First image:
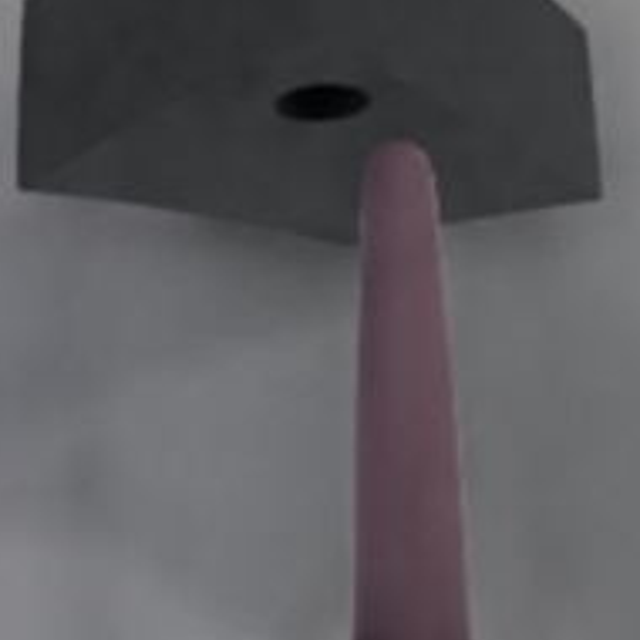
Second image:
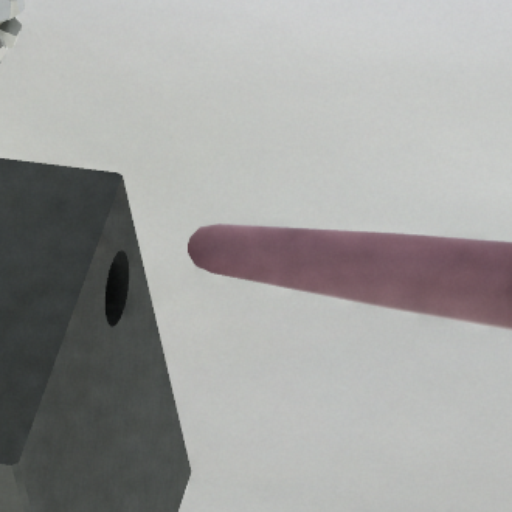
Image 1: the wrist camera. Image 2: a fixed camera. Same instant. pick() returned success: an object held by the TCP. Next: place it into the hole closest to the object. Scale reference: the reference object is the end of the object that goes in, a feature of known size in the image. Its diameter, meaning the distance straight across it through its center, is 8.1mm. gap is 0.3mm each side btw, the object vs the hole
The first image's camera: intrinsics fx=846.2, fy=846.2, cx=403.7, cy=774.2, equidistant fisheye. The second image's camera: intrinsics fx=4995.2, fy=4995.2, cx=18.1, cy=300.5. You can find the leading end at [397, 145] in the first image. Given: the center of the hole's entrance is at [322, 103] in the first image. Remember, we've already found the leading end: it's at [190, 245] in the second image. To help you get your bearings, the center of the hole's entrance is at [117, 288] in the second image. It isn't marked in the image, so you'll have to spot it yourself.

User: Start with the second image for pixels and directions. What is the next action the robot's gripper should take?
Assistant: Shift the object 6.0 mm down in the image and 4.8 mm closer to the camera. Then push it straight in.
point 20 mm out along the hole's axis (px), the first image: [331, 304]
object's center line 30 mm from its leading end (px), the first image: [407, 483]
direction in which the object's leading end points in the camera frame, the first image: [-0.03, -0.93, -0.35]
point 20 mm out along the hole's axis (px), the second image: [286, 310]
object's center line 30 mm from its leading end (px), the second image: [444, 277]
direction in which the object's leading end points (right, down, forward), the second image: [-0.94, -0.12, 0.33]
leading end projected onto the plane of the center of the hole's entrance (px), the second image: [135, 238]
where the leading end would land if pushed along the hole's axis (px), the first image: [394, 80]
